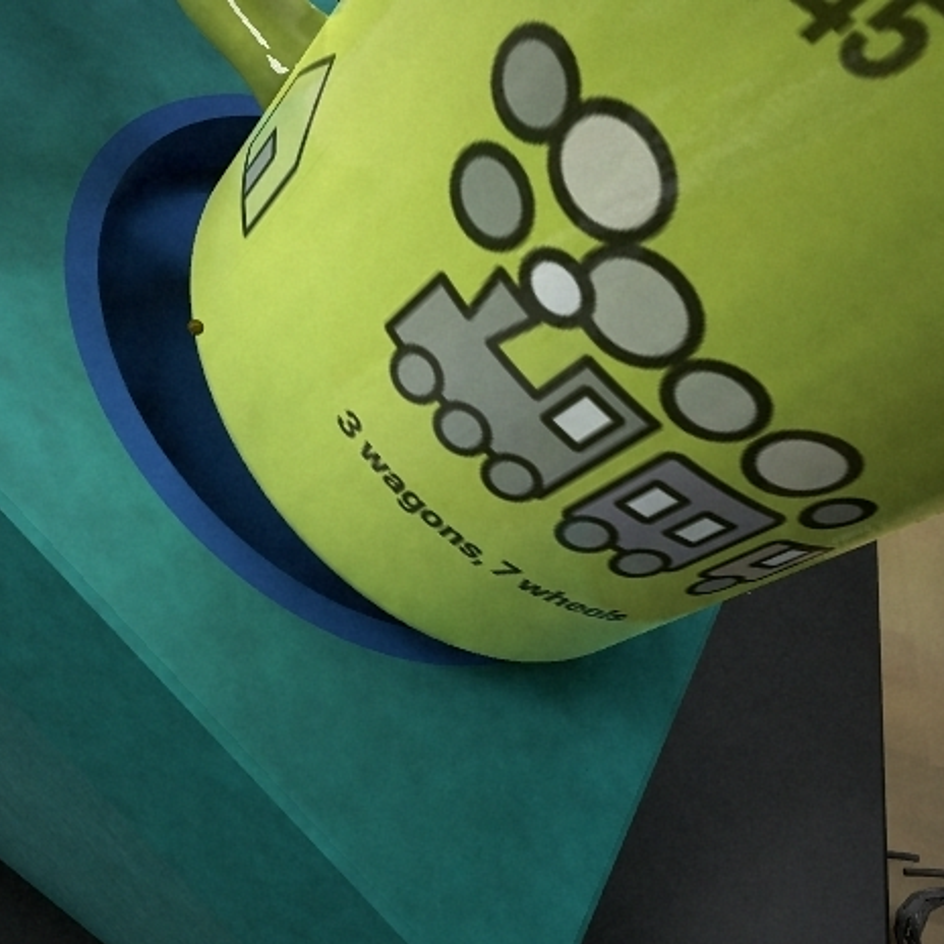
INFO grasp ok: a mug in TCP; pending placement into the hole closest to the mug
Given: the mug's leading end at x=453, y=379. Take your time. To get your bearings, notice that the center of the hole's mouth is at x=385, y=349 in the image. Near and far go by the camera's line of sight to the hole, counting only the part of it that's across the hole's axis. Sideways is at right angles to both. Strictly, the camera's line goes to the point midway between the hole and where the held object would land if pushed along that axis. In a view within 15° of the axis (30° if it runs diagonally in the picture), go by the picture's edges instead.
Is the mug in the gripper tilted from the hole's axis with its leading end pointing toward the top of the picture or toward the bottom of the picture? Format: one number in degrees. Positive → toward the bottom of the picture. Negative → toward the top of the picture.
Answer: -2
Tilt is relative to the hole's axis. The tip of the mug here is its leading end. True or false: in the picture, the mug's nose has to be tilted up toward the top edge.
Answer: False
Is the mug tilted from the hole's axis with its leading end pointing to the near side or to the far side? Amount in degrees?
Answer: 1° to the far side
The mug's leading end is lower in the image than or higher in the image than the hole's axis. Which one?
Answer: lower
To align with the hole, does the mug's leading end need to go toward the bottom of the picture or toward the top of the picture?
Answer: up
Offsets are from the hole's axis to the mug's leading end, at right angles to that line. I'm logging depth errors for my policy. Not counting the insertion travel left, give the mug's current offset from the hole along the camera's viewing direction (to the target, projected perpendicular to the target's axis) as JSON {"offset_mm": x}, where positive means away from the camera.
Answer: {"offset_mm": 0.8}
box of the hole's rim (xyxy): [97, 116, 608, 633]
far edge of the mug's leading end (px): x=562, y=271
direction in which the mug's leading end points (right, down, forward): [-0.52, 0.42, 0.74]
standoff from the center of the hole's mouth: 4.7 mm
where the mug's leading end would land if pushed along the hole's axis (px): x=433, y=396
